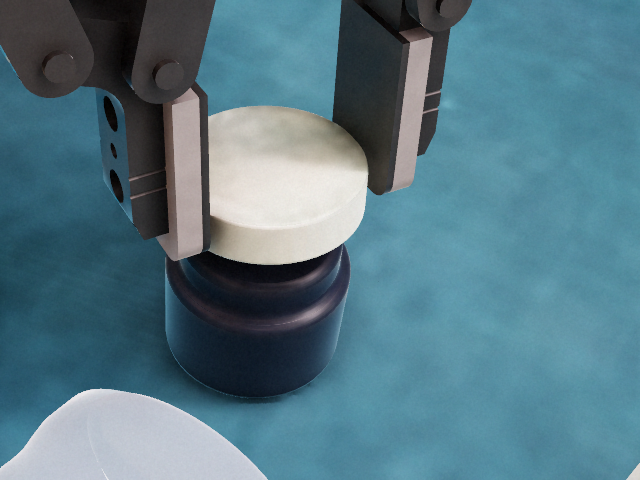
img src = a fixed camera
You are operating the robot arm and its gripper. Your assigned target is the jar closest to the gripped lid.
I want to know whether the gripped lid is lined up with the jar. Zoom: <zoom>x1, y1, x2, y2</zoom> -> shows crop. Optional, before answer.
<zoom>0, 70, 340, 410</zoom>
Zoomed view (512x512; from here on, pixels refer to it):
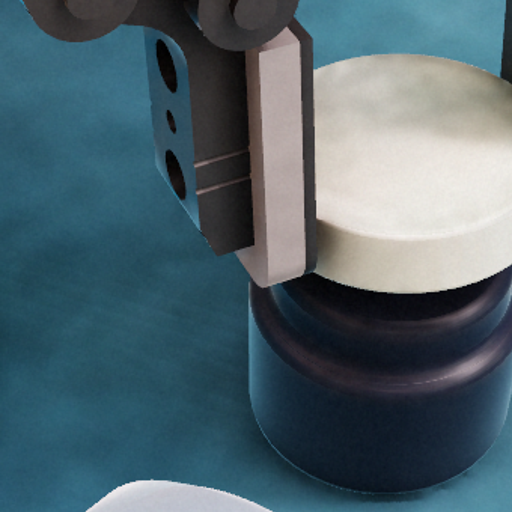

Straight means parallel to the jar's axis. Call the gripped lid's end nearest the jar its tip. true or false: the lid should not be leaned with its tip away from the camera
false

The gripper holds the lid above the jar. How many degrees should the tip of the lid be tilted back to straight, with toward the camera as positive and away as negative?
-6°

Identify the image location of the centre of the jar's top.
(395, 237)

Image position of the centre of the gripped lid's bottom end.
(402, 197)

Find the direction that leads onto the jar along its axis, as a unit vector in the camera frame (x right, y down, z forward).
[-0.10, 0.68, 0.73]

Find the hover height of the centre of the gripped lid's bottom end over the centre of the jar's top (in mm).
8 mm

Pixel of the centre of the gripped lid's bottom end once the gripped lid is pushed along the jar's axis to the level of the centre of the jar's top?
(398, 239)

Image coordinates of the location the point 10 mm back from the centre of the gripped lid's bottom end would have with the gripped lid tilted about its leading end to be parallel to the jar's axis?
(408, 144)

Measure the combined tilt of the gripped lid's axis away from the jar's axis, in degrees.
7 degrees
